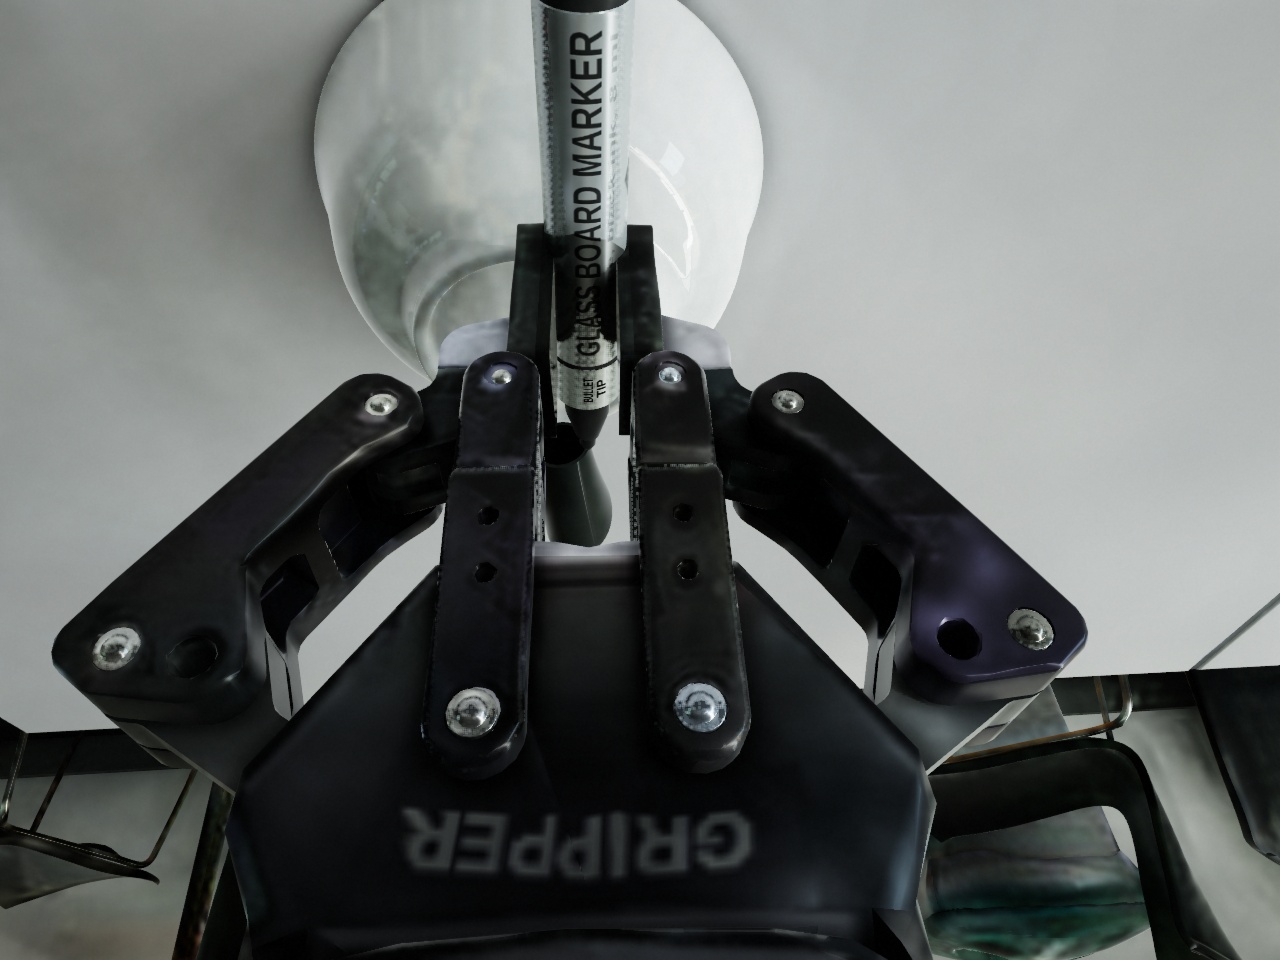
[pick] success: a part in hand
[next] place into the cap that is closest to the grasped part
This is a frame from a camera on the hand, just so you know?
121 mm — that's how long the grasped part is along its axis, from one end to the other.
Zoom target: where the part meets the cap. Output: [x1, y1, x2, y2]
[510, 380, 720, 590]
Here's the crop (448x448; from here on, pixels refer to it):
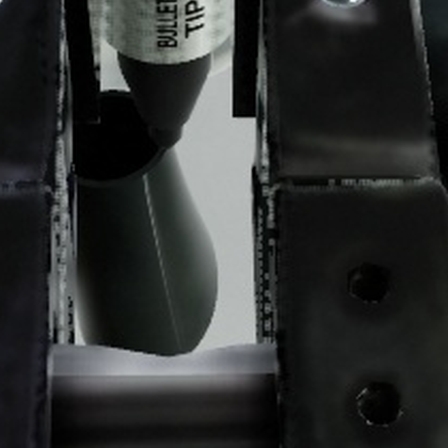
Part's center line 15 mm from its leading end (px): (165, 62)
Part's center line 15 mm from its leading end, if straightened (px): (151, 59)

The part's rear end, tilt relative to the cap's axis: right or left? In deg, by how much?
6 deg right
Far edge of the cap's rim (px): (99, 96)
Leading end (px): (166, 146)
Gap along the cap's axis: 7.0 mm

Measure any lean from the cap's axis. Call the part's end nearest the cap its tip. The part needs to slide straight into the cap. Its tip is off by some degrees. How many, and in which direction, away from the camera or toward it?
3 degrees, away from the camera.

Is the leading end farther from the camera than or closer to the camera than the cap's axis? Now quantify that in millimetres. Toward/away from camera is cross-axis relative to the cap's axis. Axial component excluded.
9.1 mm closer

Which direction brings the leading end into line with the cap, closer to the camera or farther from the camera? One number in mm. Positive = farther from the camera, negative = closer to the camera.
9.1
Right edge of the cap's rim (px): (161, 127)

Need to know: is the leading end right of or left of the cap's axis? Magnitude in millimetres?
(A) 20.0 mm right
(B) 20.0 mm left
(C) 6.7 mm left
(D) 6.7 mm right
D
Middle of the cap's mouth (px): (107, 137)
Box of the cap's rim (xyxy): [52, 95, 161, 180]
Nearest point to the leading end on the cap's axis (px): (99, 99)
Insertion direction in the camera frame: [0.06, 0.61, 0.79]
